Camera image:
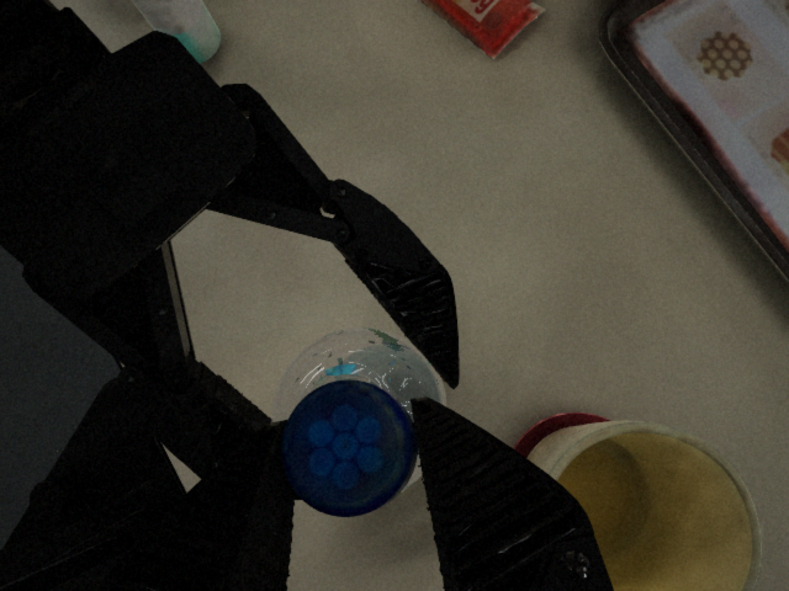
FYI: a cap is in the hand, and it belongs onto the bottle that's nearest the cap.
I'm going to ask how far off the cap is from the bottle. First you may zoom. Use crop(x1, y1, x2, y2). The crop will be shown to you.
crop(250, 330, 460, 540)
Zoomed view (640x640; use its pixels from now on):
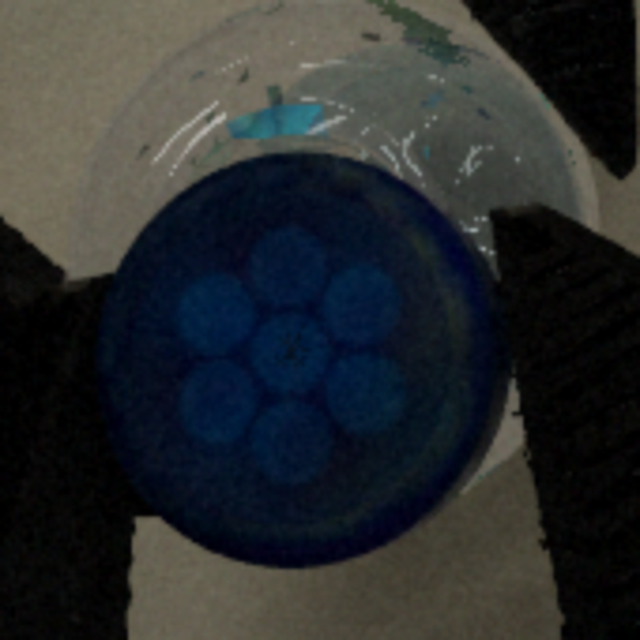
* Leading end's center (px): (324, 355)
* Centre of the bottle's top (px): (274, 271)
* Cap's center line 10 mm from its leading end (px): (304, 354)
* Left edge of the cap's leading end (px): (139, 354)
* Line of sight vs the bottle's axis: 10 deg
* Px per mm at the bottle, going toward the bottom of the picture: 11.1
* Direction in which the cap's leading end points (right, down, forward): [0.09, 0.27, 0.96]

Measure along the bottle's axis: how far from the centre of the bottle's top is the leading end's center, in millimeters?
Hard to tell from nearly end-on: roughly 11 to 28 mm. A look from the side would settle it.
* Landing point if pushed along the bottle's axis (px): (345, 340)
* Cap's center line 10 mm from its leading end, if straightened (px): (306, 367)
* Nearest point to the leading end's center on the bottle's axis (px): (245, 279)

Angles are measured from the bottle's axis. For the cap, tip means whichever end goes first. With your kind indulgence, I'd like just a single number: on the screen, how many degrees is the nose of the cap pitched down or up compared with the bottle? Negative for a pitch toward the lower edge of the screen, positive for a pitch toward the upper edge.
-6°

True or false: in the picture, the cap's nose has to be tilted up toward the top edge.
True

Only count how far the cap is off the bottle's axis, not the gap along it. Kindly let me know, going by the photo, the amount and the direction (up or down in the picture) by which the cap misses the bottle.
Down, 6.2 mm

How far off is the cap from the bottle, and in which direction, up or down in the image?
6.2 mm down
